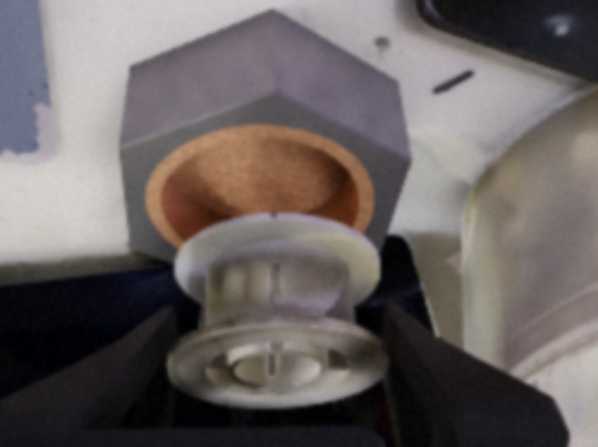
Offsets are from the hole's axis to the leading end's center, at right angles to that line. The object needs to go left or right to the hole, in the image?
Left

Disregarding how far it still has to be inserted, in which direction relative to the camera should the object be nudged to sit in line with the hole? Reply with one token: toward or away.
toward

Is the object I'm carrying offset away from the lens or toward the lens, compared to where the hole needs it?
It's offset away from the lens.

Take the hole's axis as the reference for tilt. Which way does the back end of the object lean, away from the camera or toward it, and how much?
Away from the camera, 5 degrees.
